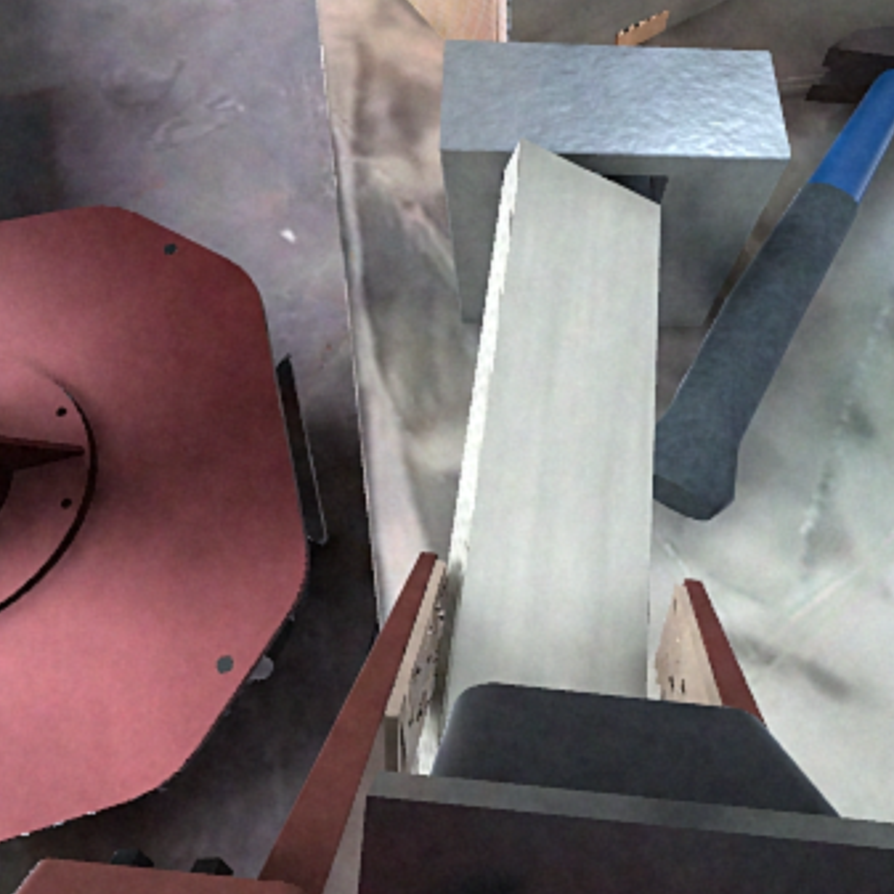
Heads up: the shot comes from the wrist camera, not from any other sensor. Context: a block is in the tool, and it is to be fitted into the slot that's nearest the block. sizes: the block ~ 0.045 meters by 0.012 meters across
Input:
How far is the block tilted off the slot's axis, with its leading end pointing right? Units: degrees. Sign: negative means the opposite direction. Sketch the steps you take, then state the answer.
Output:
Leading end at (584,187)
50 mm back along its center line: (572,336)
If it were straight, that would be at (592,337)
The difference has a component of 20.4 px left
At about 3.88 px/mm, that's 20.4 / 3.88 = 5.3 mm
Its rear end leans asin(5.3 / 50) = 6° that way, so its leading end points right
=> 6
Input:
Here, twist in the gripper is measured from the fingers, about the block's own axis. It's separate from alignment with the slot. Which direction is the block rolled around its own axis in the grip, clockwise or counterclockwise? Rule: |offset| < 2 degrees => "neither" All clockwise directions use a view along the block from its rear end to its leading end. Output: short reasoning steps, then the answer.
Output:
Across its leading end, its midline runs from (512,153) to (649,218)
Square in the fingers, that would run from (506,179) to (662,195)
So it's rolled about 23° clockwise
=> clockwise
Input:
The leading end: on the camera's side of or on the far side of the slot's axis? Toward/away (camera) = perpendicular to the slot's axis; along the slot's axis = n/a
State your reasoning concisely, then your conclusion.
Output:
Leading end at (584,187), slot at (581,195)
Gap along the axis ≈ 2.6 mm
Pushed straight in, it lands at (584,180)
Its miss has a component of 14.5 px towards the camera
Scale that way ≈ 2.8 px/mm
Offset = 14.5 / 2.8 = 5.2 mm
=> camera's side
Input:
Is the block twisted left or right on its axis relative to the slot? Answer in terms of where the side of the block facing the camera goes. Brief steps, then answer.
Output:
Across its leading end, its midline runs from (512,153) to (649,218)
Matched to the slot, that would run from (506,179) to (662,196)
So it's rolled about 22° right
=> right
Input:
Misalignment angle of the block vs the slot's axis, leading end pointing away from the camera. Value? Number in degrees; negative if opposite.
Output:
1
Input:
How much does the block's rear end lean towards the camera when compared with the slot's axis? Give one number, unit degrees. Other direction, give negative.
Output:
1
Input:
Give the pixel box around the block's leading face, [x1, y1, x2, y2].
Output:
[504, 135, 661, 231]
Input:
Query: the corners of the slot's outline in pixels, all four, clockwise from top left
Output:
(500,171), (669,176), (655,217), (500,213)
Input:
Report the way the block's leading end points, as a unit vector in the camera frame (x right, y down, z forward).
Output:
[0.09, -0.94, 0.32]
